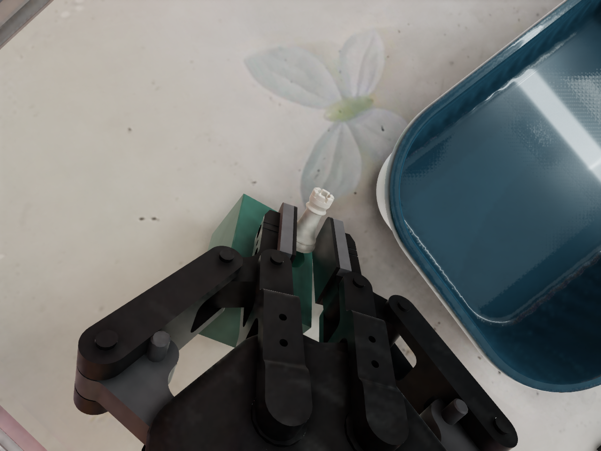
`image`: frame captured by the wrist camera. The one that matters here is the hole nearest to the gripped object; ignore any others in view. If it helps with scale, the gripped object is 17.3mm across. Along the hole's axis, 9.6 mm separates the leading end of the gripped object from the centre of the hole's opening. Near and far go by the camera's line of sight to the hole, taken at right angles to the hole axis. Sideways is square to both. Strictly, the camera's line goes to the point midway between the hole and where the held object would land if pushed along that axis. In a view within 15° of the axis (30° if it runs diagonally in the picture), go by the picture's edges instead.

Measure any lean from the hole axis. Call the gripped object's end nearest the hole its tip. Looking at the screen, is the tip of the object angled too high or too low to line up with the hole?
Too low
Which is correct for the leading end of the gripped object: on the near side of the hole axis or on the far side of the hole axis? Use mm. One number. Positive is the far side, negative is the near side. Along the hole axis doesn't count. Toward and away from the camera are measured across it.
-3
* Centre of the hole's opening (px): (289, 251)
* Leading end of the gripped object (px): (297, 242)
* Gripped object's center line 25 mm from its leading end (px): (320, 200)
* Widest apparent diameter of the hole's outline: 37 px
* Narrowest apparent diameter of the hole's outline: 23 px
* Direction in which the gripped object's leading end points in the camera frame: [-0.43, 0.79, 0.44]
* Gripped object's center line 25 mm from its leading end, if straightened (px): (329, 211)
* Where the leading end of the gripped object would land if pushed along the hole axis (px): (286, 253)
